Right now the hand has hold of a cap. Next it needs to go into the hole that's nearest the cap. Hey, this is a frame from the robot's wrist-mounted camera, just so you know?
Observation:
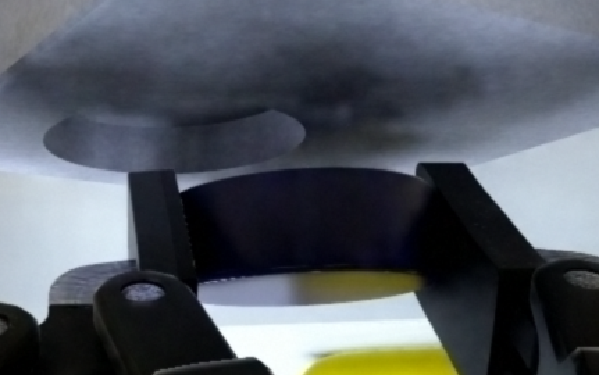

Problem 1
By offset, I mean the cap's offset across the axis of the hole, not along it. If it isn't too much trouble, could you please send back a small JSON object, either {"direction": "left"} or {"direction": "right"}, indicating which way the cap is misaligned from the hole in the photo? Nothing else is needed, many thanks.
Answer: {"direction": "right"}
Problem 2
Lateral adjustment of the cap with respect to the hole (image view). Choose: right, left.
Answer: Left
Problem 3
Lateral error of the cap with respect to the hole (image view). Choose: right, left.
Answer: Right
